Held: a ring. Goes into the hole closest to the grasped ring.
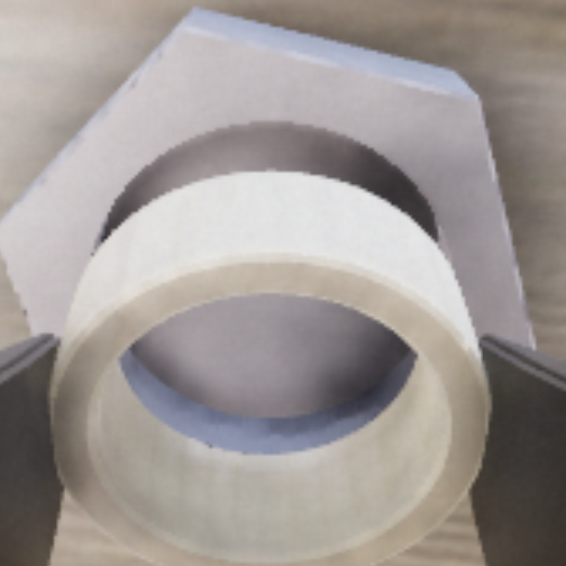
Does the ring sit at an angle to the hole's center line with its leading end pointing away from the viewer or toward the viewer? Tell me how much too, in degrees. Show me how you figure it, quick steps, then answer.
If it were straight, the ring would be seen about 27° from end-on
It's seen about 38° from end-on
Its tail end leans 38 - 27 = 11° away from the viewer, so its leading end points toward the viewer
Answer: 11 deg toward

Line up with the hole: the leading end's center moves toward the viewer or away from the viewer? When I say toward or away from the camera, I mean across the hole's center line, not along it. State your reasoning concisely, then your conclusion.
Leading end at (268, 342), hole at (270, 297)
Gap along the axis ≈ 16.4 mm
Pushed straight in, it lands at (268, 281)
Its miss has a component of 16.9 px toward the viewer
Scale that way ≈ 7.38 px/mm
Offset = 16.9 / 7.38 = 2.3 mm
Answer: Away
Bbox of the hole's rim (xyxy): [88, 121, 452, 454]
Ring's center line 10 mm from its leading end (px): (268, 405)
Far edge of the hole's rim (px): (271, 455)
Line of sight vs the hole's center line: 25 deg
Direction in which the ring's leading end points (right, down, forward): [-0.01, -0.49, 0.87]
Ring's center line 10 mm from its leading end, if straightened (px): (268, 389)
